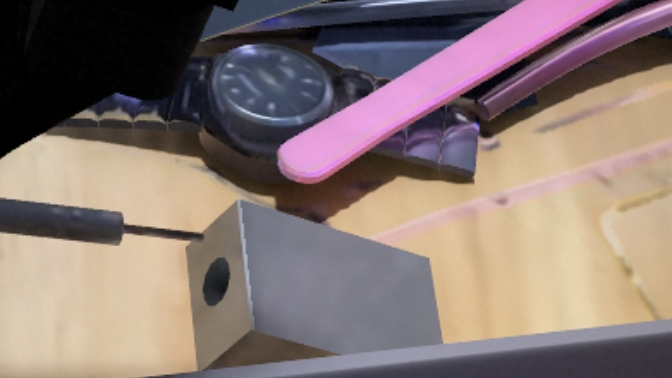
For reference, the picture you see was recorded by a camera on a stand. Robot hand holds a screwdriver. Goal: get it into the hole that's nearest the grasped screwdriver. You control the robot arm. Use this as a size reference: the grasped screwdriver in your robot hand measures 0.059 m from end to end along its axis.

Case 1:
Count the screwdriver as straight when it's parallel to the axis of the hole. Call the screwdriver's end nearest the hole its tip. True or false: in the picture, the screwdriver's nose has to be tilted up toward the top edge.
False
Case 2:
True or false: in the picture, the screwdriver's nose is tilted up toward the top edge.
True
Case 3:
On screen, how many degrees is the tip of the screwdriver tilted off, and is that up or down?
9°, up
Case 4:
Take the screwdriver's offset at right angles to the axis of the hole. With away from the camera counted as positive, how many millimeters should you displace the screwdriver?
-6.0 mm
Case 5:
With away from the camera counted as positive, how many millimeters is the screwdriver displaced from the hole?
6.0 mm
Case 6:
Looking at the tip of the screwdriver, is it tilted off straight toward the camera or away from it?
Toward
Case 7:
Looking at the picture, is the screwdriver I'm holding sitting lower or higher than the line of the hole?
higher
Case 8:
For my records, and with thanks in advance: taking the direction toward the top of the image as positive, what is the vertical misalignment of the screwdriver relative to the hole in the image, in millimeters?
+6.3 mm
